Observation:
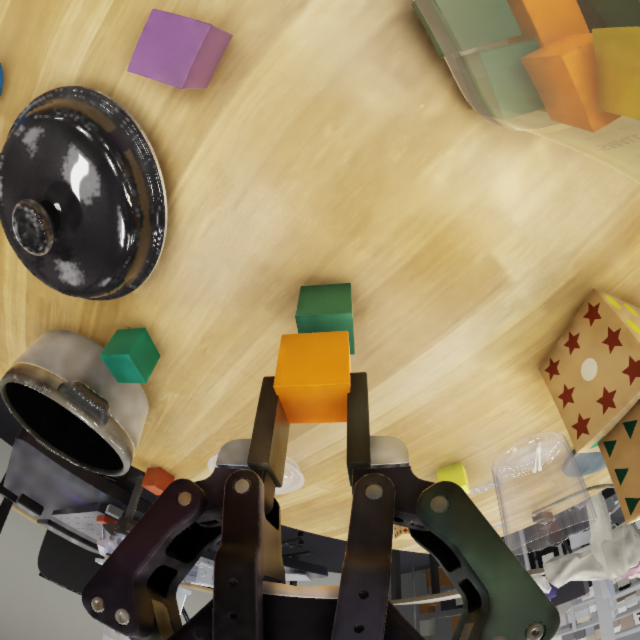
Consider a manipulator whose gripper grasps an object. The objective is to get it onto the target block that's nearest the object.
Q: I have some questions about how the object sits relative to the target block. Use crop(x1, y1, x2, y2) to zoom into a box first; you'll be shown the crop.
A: crop(200, 230, 410, 440)
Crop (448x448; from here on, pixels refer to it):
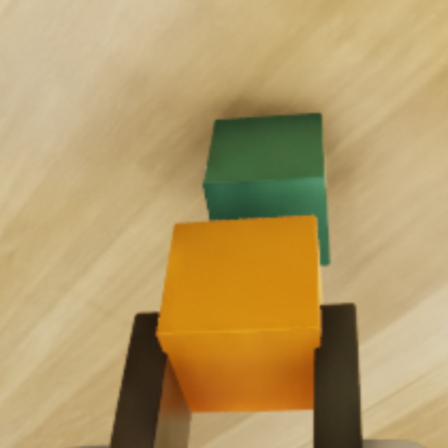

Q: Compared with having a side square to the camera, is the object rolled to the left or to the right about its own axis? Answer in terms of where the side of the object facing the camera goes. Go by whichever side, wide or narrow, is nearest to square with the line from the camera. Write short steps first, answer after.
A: Across its leading end, its midline runs from (186, 267) to (320, 261)
Square to the camera, that would run from (185, 261) to (319, 268)
So it's rolled about 9° to the left
Answer: left

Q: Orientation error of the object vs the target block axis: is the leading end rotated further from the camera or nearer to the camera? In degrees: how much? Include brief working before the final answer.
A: If it were straight, the object would be seen about 44° from end-on
It's seen about 49° from end-on
Its back end leans 49 - 44 = 5° further from the camera, so its leading end points nearer to the camera
Answer: 5 deg nearer

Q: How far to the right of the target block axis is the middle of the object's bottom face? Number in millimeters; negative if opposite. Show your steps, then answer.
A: Leading end at (252, 264), target block at (269, 227)
Gap along the axis ≈ 16.4 mm
Pushed straight on, it lands at (256, 211)
Its miss has a component of 13.4 px to the left
Scale that way ≈ 4.68 px/mm
Offset = 13.4 / 4.68 = 2.9 mm
Answer: -2.9

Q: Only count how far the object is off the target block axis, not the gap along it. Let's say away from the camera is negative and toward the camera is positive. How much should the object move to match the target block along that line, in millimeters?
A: -4.5 mm

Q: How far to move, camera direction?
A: 4.5 mm away from the camera.
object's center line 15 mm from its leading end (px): (249, 327)
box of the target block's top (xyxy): [201, 176, 331, 272]
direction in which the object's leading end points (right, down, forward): [0.04, -0.68, 0.73]
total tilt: 5 deg
